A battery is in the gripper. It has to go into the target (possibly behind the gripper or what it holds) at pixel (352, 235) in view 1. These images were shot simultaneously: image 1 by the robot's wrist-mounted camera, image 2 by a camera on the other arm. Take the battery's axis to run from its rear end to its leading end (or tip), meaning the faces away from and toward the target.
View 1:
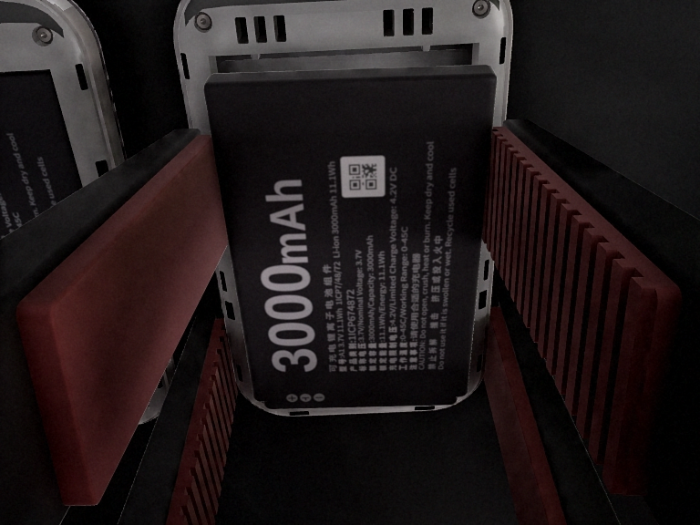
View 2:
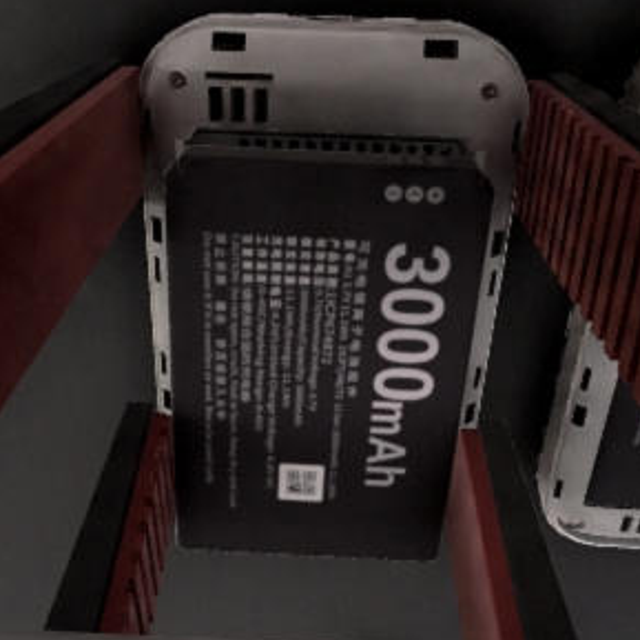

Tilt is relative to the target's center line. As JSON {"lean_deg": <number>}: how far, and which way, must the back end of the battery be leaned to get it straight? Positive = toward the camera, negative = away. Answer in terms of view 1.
{"lean_deg": 2}
